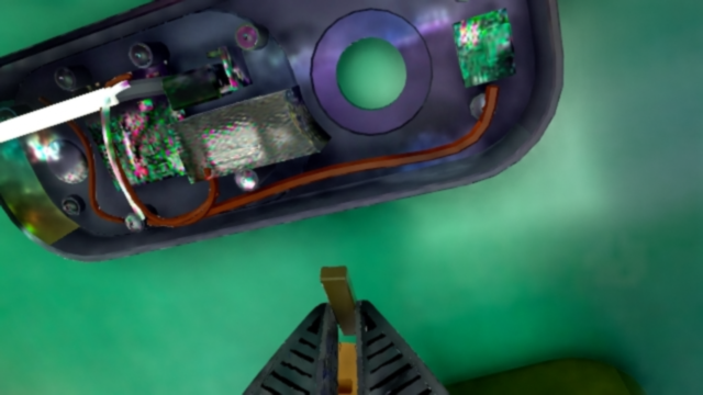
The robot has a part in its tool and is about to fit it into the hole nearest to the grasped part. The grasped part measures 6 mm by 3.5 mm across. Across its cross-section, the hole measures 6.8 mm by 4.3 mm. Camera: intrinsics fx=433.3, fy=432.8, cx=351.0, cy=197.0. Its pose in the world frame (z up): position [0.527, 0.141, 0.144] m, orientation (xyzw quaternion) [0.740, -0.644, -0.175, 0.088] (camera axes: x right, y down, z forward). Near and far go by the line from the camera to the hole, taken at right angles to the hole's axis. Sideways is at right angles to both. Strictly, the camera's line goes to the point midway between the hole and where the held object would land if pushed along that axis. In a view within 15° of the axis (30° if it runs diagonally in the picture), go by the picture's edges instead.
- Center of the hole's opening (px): (341, 386)
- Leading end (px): (353, 329)
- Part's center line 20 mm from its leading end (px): (340, 294)
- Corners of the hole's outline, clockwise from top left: (330, 379), (352, 378), (352, 393), (329, 393)
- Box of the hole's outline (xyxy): [329, 378, 352, 393]
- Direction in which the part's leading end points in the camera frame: [0.16, 0.65, 0.74]
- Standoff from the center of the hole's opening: 23 mm
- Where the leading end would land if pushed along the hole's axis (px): (365, 360)
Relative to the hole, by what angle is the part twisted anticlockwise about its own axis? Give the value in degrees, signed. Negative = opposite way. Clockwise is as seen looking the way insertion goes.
0
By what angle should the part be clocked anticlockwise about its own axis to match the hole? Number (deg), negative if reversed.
0
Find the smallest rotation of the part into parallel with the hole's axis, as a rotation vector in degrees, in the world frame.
[0, -1, 0]
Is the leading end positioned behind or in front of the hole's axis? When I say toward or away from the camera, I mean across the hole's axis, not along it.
Behind
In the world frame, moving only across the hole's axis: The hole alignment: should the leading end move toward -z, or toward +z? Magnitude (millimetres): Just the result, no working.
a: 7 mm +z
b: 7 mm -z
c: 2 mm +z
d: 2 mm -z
a
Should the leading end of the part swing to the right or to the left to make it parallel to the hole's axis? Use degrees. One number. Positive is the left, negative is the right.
-1
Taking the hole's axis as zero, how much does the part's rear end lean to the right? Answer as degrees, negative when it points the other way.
1
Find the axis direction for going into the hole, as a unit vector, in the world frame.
[-0.85, -0.19, -0.49]
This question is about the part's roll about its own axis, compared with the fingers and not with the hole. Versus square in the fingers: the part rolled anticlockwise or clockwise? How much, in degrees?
Clockwise, 3°
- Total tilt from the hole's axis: 1°
